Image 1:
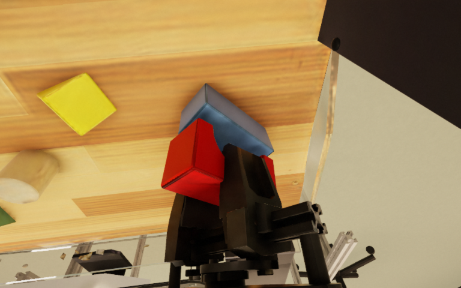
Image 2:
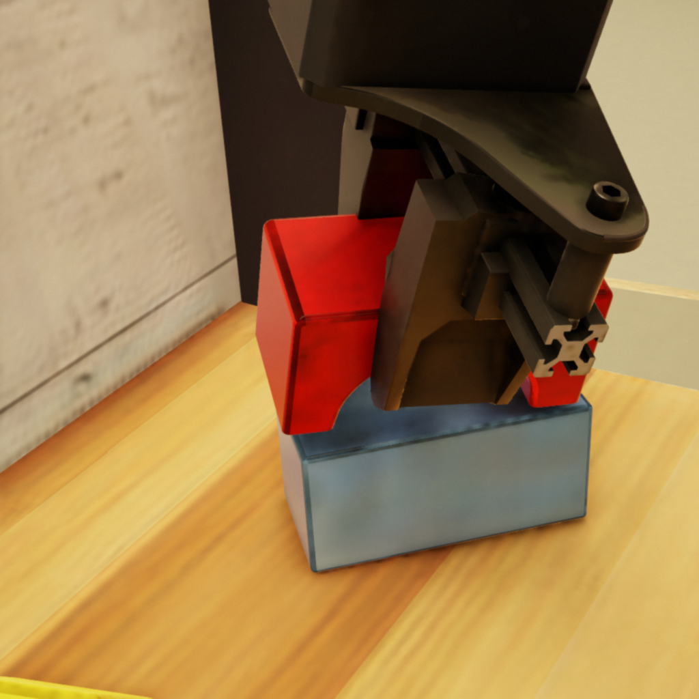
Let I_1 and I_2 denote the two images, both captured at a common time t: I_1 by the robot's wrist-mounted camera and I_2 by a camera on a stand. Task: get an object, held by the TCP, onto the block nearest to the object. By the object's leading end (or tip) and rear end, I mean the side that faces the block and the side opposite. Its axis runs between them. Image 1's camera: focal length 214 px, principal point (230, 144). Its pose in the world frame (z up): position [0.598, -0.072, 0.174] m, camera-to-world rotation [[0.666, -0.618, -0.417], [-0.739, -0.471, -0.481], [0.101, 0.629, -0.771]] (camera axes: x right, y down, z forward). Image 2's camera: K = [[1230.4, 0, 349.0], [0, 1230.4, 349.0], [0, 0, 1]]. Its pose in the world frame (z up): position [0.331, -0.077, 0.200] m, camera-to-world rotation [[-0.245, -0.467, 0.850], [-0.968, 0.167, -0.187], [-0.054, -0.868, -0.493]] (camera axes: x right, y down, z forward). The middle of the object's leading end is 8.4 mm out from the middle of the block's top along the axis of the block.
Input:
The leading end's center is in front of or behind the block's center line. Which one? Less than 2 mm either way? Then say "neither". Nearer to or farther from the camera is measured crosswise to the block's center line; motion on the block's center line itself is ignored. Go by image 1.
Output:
neither

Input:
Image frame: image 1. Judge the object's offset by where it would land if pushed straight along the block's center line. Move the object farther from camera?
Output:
Yes

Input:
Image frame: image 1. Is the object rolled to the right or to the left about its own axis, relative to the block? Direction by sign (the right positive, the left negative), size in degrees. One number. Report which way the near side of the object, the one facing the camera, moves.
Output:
0

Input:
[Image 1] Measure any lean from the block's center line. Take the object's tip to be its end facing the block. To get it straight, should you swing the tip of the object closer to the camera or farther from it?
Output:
farther

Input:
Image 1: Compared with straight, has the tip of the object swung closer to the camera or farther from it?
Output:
closer

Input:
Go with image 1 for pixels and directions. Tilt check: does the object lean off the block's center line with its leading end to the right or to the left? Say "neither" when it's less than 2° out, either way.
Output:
right

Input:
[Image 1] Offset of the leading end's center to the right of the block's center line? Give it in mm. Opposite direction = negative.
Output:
-3.6
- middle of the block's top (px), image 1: (229, 143)
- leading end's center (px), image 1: (224, 151)
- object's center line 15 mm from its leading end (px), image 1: (224, 172)
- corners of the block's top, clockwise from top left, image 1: (206, 101), (275, 151), (246, 174), (176, 135)
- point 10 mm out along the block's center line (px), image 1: (230, 153)
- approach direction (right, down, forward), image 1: [-0.10, -0.63, 0.77]
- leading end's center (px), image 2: (415, 367)
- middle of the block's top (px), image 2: (429, 395)
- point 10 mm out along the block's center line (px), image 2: (428, 353)
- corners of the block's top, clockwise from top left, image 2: (271, 386), (541, 338), (596, 405), (300, 461)
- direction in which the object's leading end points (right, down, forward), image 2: [-0.11, 0.72, 0.68]
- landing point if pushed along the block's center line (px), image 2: (416, 402)
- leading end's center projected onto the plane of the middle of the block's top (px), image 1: (223, 142)
